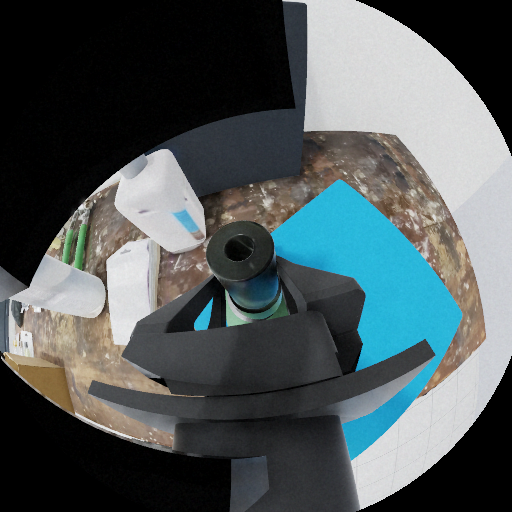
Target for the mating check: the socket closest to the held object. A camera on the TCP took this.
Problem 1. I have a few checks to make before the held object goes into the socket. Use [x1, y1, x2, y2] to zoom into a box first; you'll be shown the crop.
[190, 220, 320, 350]
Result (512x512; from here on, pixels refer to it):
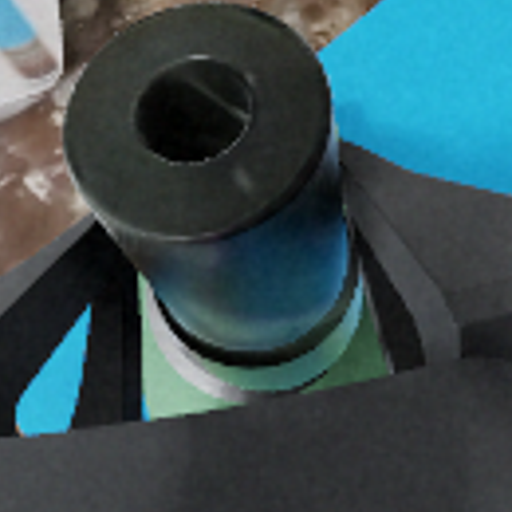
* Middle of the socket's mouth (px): (250, 293)
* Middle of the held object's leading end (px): (267, 297)
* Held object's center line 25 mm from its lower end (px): (251, 258)
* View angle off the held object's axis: 20°
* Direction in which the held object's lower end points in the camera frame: [0.13, 0.51, 0.85]
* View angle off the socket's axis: 11°
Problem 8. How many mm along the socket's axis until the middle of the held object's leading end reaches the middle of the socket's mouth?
Hard to tell from nearly end-on: about 11 to 31 mm. A look from the side would settle it.
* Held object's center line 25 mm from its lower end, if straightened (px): (256, 279)
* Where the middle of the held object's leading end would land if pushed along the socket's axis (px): (272, 306)
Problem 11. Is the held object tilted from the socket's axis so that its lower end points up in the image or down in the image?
Down
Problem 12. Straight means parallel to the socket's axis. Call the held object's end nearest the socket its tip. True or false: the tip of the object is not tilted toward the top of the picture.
True
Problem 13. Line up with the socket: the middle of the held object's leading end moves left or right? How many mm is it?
5.4 mm left
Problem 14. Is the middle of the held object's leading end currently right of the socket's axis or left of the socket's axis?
Right
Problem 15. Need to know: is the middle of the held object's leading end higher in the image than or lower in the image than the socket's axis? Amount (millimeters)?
3.4 mm lower
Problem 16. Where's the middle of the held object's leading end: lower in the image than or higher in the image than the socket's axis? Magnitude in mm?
3.4 mm lower
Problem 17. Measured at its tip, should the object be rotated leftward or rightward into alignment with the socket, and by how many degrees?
Leftward, 2°
